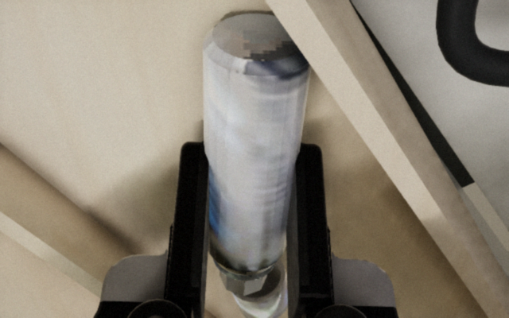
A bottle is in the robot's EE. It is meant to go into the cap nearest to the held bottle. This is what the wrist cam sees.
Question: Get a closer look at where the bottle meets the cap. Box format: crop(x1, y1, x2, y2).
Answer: crop(170, 128, 360, 318)
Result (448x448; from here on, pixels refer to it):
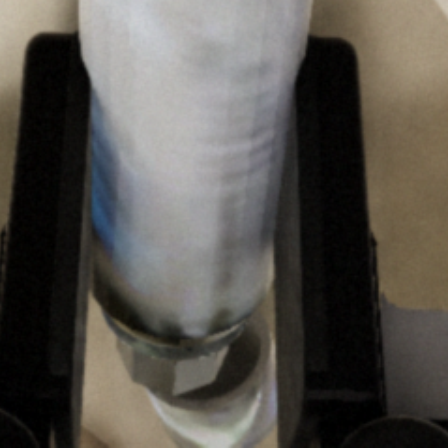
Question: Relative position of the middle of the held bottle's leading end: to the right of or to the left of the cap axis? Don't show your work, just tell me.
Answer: Left
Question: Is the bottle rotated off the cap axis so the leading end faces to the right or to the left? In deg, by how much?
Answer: 15 degrees left
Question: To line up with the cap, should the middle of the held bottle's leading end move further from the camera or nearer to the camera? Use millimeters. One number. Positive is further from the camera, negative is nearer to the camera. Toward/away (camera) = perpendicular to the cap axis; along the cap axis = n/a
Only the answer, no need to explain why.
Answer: 4.0
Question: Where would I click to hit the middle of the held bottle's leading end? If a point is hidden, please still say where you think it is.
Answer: (172, 348)
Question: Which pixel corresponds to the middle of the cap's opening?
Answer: (203, 348)
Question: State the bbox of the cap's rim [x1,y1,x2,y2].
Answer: [147, 299, 261, 401]
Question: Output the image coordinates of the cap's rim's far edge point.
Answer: (186, 303)
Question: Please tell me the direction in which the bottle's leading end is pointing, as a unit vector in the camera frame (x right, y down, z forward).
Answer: [-0.05, 0.74, 0.67]
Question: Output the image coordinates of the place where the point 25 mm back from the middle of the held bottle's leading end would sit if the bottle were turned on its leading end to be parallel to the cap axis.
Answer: (122, 223)
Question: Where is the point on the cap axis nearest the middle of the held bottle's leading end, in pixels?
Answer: (190, 312)
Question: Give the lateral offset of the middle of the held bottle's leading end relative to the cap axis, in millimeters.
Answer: 5.4
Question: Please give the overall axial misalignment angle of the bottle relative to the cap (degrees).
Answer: 15
